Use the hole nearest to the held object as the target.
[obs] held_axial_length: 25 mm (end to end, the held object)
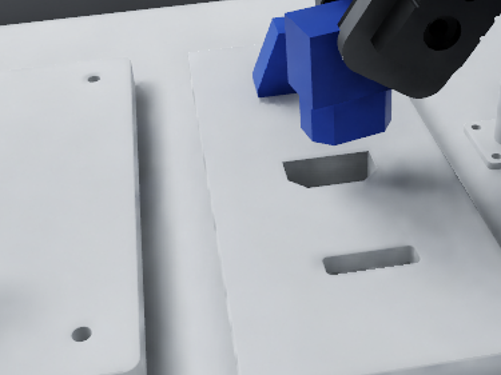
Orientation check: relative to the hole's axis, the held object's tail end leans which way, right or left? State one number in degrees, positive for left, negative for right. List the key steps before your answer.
Leading end at (349, 127)
10 mm back along its center line: (349, 84)
If it were straight, that would be at (349, 84)
The difference has a component of 0.7 px left
At about 5.13 px/mm, that's 0.7 / 5.13 = 0.1 mm
Its tail end leans asin(0.1 / 10) = 1° that way, so its leading end points right
So: 1

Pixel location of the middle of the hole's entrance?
(330, 169)

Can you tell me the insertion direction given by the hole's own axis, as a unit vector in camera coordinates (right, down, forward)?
[0.06, 0.84, 0.54]

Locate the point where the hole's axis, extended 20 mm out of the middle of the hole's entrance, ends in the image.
(329, 86)

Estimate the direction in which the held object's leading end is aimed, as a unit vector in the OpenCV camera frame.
[0.07, 0.84, 0.54]

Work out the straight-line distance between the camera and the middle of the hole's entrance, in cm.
17.2 cm

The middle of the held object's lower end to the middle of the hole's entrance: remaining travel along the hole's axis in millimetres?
9.7 mm

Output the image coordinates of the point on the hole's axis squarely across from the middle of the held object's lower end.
(330, 130)

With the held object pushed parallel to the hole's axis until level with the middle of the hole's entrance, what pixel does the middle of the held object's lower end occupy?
(349, 166)
